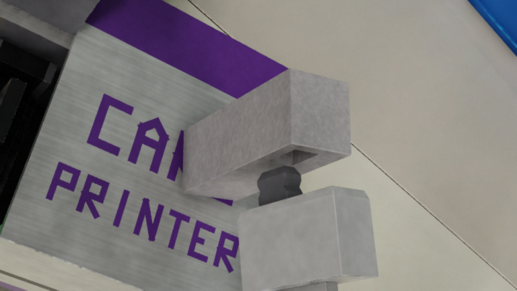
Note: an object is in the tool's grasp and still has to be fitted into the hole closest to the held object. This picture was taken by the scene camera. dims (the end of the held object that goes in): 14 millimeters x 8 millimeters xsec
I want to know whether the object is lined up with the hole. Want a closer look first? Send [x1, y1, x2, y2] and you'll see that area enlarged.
[190, 111, 370, 291]
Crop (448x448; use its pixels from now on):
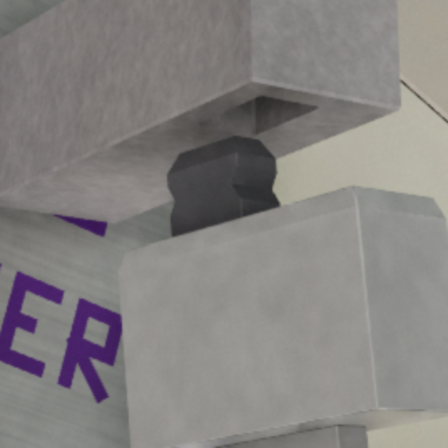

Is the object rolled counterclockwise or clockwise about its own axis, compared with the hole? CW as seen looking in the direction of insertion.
Clockwise
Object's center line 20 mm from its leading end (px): [231, 288]

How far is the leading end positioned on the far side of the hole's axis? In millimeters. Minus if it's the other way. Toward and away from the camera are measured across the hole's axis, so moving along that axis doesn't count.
1.8
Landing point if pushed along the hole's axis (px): [218, 120]
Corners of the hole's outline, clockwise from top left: [195, 124], [261, 95], [321, 107], [254, 135]

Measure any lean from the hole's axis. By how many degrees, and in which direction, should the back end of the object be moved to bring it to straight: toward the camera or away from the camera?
2°, toward the camera

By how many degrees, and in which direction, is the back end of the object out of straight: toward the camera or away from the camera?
2°, away from the camera
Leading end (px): [219, 146]
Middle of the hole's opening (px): [257, 116]
